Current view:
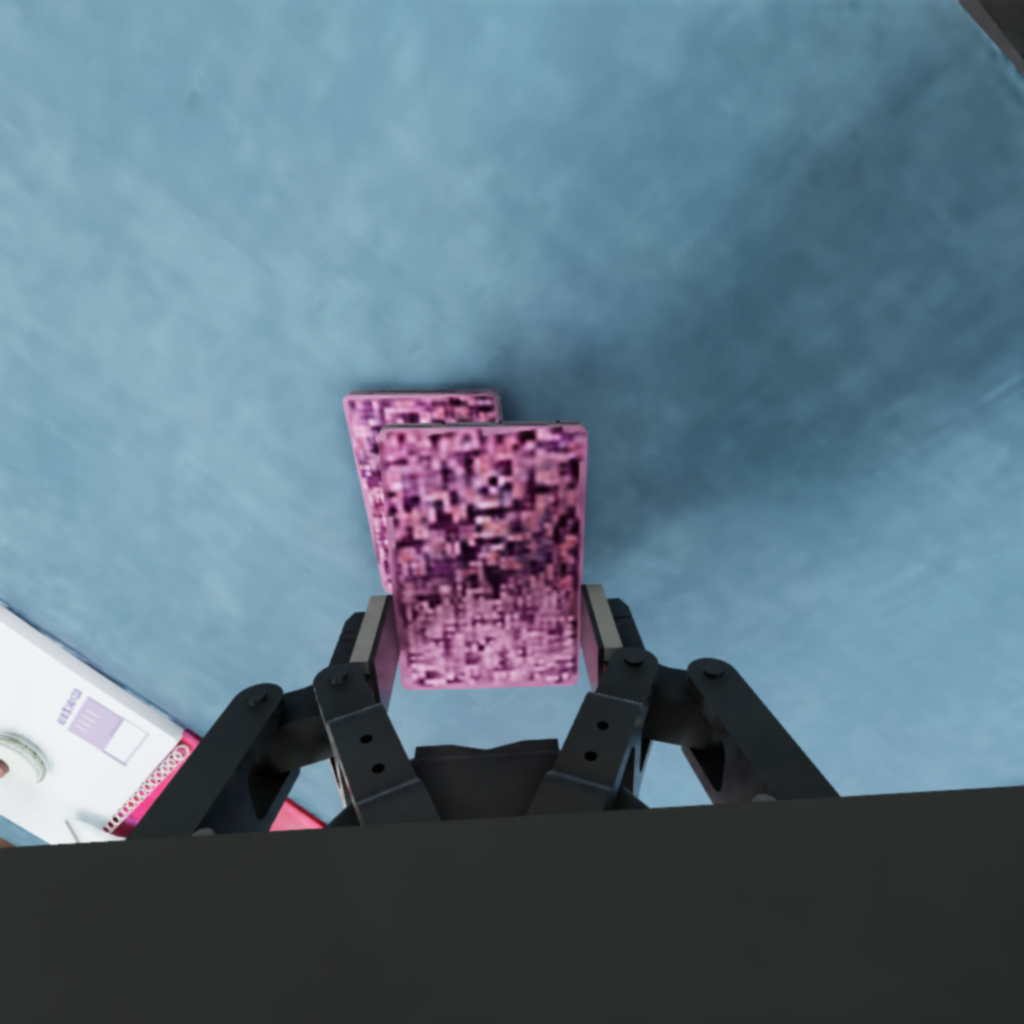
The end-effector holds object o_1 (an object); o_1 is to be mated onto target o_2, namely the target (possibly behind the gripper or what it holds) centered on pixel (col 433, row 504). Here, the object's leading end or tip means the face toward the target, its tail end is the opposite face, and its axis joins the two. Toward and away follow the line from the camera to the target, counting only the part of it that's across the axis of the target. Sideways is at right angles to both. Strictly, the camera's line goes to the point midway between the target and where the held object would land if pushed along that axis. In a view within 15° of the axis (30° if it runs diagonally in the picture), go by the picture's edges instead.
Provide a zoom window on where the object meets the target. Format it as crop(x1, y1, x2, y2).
crop(260, 220, 790, 750)
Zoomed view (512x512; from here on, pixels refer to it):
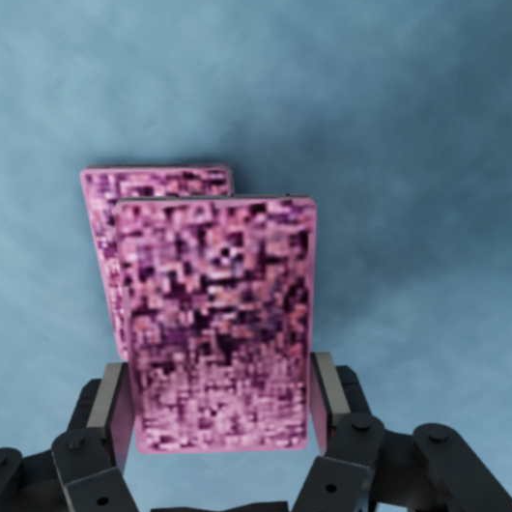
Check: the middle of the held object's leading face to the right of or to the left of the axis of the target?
right
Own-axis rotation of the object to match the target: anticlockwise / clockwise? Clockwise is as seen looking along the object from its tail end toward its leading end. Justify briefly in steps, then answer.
Across its leading end, its midline runs from (128, 331) to (309, 327)
Matched to the target, that would run from (128, 336) to (309, 322)
So it's rolled about 3° clockwise
Answer: anticlockwise
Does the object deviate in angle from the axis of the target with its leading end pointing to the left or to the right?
left
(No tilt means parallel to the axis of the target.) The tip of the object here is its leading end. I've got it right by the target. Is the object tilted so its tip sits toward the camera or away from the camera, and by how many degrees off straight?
Tip away from the camera, 13°
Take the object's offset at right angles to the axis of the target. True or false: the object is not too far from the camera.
True
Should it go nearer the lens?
No
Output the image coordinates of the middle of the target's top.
(167, 275)
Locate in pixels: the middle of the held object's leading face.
(219, 329)
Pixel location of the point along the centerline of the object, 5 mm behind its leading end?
(219, 336)
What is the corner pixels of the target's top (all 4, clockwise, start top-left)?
(77, 168), (228, 167), (247, 369), (119, 360)
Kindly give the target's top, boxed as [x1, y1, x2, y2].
[77, 167, 247, 369]
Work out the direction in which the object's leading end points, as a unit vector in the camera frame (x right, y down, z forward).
[-0.03, -0.39, 0.92]
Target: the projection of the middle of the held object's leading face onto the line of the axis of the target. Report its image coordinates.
(126, 336)
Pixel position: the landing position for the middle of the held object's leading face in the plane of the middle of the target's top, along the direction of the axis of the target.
(247, 266)
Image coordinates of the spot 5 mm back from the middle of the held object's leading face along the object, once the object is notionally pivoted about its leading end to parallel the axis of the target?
(215, 337)
